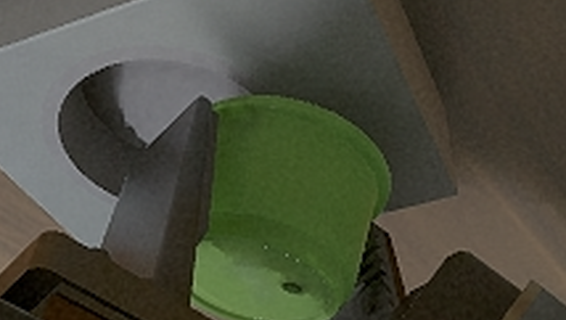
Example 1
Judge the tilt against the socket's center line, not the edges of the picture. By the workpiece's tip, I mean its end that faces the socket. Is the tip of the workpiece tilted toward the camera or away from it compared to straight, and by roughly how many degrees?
Toward the camera, 6°
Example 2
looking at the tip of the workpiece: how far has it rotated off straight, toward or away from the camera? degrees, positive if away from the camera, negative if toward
-6°
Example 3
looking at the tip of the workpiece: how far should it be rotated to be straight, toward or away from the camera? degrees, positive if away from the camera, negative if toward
+6°
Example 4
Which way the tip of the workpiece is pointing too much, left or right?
It points too much to the right.
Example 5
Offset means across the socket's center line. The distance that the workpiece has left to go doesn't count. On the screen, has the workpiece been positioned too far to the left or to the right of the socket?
It has been positioned too far to the right.
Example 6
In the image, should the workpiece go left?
Yes
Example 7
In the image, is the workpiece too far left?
No
